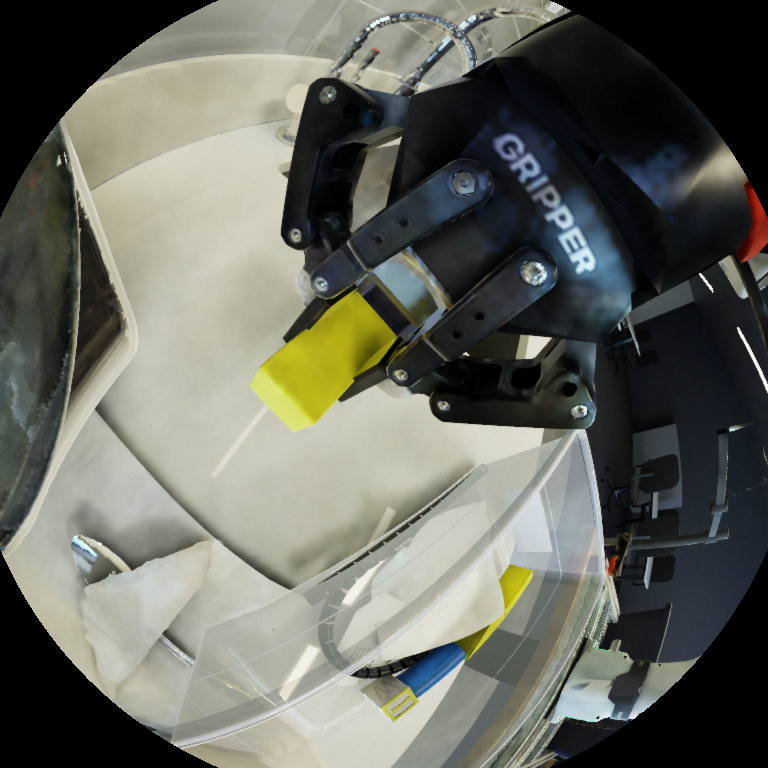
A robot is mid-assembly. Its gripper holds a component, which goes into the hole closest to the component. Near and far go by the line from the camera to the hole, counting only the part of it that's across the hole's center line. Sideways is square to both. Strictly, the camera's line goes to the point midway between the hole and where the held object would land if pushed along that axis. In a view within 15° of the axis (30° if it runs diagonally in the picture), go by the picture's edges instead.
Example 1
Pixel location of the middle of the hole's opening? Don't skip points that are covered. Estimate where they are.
(378, 319)

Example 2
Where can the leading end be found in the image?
(362, 325)

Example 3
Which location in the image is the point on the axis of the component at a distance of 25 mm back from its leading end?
(331, 353)

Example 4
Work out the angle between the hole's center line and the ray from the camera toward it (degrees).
47.0

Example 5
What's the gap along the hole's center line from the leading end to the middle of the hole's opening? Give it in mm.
4 mm

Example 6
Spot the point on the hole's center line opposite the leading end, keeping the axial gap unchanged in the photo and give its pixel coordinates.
(373, 323)

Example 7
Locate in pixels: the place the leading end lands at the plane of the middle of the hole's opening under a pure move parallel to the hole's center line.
(366, 321)

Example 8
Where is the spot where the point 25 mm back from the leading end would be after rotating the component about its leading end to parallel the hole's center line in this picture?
(331, 353)

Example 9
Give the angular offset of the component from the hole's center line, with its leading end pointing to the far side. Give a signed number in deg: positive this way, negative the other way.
0.2

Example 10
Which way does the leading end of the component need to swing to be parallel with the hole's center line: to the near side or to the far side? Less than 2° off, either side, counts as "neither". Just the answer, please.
neither

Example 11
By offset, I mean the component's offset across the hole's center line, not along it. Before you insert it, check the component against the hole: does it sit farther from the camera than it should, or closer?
Farther

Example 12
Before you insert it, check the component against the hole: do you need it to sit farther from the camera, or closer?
Closer

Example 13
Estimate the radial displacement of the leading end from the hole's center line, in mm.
8
